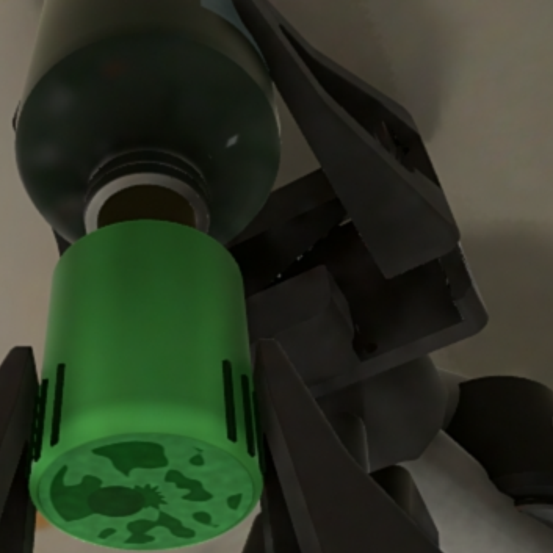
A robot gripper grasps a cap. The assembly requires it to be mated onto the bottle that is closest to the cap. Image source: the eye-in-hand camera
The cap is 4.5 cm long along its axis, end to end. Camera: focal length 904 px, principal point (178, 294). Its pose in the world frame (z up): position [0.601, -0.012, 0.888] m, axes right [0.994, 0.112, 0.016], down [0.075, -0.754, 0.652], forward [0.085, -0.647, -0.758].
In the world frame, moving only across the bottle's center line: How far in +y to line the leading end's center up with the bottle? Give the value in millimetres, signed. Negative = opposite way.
2
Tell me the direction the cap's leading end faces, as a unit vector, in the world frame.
[-0.01, 0.09, -1.00]
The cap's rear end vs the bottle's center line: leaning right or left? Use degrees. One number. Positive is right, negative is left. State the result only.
0
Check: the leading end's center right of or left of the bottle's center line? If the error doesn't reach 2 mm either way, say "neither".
neither
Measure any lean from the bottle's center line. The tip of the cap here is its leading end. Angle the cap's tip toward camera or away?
away
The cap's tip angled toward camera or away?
toward
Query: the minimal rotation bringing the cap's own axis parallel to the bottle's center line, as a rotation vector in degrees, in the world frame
[-5, -1, 0]
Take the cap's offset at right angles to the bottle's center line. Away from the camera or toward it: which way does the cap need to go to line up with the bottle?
toward
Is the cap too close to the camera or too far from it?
Too far
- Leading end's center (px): (147, 290)
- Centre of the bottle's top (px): (147, 228)
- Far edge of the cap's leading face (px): (146, 352)
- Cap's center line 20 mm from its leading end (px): (146, 371)
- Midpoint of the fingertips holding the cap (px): (145, 365)
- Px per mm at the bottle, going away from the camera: 3.9
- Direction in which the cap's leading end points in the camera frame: [-0.02, -0.72, 0.70]
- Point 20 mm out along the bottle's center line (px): (145, 291)
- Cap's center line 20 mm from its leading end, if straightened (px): (146, 364)
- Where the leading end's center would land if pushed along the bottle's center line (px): (148, 235)
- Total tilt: 5°
